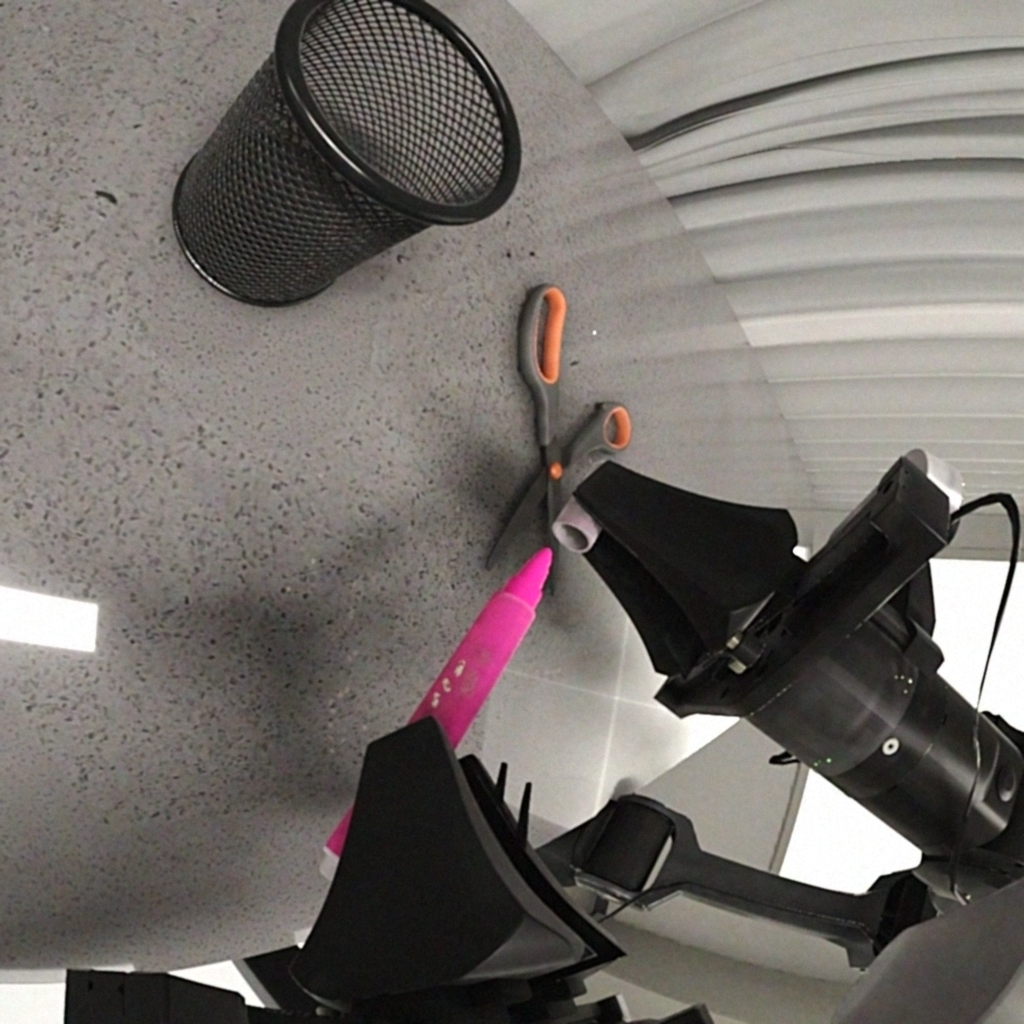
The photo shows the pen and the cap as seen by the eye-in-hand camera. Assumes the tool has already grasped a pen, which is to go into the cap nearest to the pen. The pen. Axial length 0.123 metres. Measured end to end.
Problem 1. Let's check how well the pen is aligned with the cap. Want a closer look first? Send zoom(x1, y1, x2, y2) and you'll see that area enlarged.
zoom(480, 500, 600, 620)
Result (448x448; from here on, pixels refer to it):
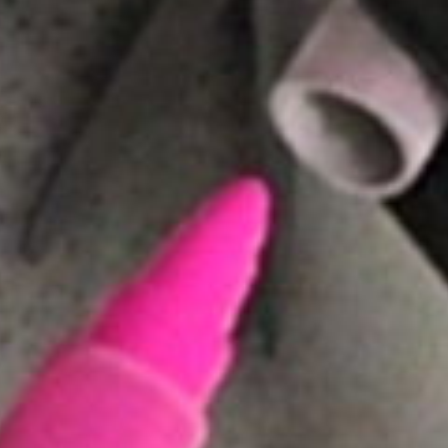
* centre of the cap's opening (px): (344, 139)
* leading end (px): (255, 183)
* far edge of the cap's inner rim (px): (323, 170)
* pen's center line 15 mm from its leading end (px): (180, 307)
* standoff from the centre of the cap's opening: 6.7 mm
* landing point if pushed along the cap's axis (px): (290, 132)
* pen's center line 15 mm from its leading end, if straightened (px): (173, 305)

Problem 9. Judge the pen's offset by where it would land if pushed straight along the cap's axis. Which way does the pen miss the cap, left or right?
left

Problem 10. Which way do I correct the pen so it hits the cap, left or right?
right

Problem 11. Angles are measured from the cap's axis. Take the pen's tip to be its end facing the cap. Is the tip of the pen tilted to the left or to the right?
The tip is tilted to the left.

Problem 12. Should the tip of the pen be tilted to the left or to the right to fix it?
The tip should be tilted to the right.

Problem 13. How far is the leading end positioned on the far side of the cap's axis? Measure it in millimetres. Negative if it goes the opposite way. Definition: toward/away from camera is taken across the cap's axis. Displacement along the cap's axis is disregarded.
4.0
